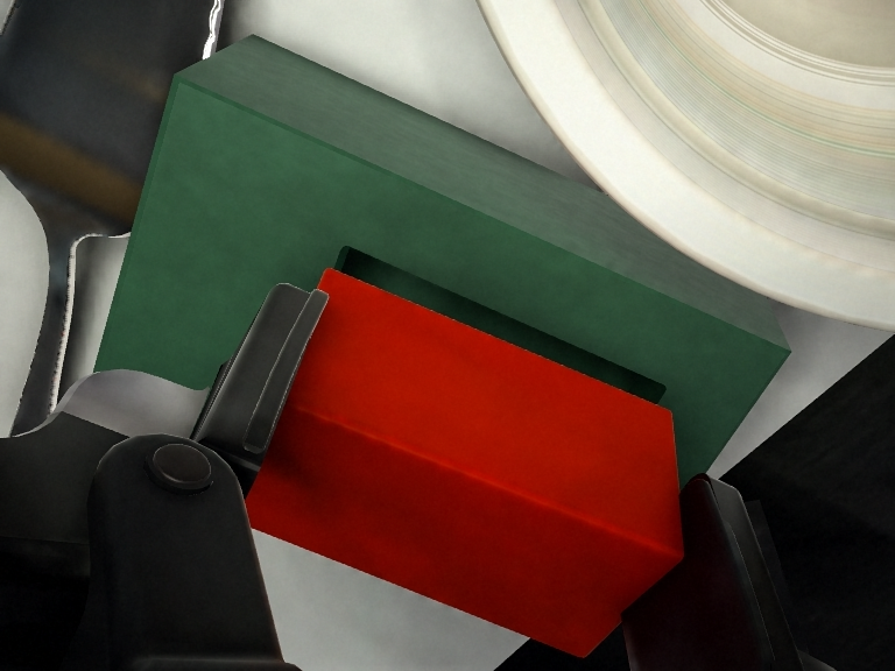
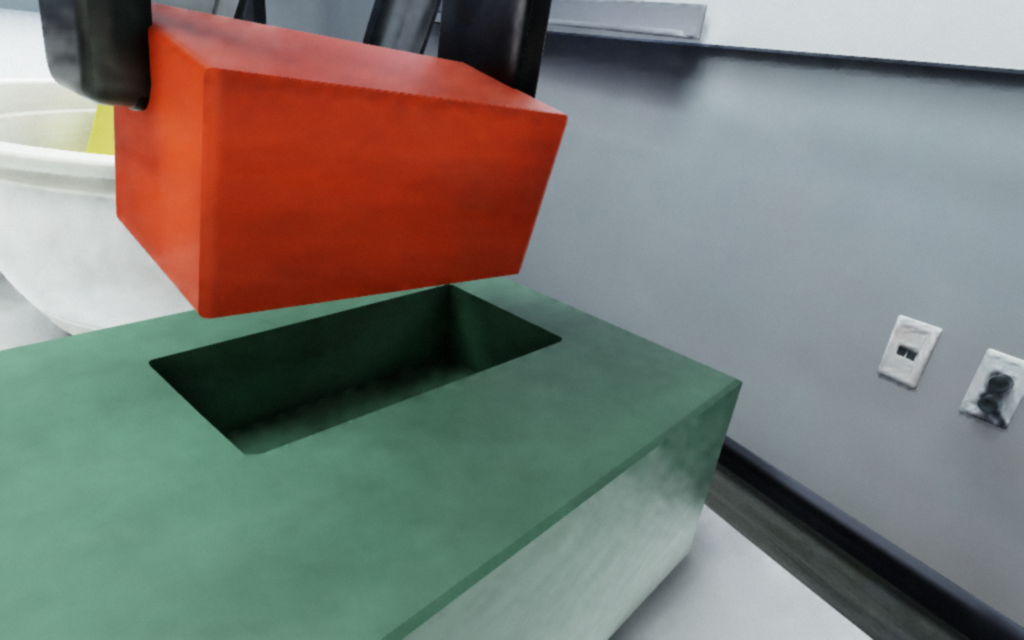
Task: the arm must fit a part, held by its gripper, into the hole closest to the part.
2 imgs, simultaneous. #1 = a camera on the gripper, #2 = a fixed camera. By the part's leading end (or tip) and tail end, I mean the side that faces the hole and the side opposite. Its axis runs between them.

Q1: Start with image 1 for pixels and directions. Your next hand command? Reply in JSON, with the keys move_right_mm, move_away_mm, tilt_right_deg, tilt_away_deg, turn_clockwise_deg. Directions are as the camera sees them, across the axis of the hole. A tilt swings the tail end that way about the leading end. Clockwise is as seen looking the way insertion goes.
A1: {"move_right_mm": 0.0, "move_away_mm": 7.6, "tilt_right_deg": 0, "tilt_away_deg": -12, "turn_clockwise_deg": -1}

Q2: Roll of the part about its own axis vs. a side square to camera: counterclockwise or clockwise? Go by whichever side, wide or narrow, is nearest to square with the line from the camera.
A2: clockwise

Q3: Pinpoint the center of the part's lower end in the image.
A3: x=468, y=398

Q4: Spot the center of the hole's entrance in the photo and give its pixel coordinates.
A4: x=469, y=390

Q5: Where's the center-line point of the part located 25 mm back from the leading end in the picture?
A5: x=446, y=519

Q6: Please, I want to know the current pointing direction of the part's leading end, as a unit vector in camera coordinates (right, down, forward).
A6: [0.14, -0.62, 0.77]

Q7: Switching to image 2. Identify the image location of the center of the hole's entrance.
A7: x=380, y=349

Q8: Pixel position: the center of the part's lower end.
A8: x=345, y=251

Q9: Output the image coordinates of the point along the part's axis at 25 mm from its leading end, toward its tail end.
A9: x=373, y=98

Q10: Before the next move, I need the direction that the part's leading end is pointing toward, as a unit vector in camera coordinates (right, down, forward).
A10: [-0.30, 0.83, 0.48]

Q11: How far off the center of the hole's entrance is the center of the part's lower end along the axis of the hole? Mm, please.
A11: 16 mm

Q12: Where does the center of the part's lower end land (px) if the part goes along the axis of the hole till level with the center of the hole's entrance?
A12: x=345, y=335

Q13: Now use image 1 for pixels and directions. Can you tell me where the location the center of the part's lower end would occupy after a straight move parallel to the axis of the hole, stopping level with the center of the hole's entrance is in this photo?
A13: x=476, y=353

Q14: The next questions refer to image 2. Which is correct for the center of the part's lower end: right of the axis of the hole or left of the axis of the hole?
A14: left
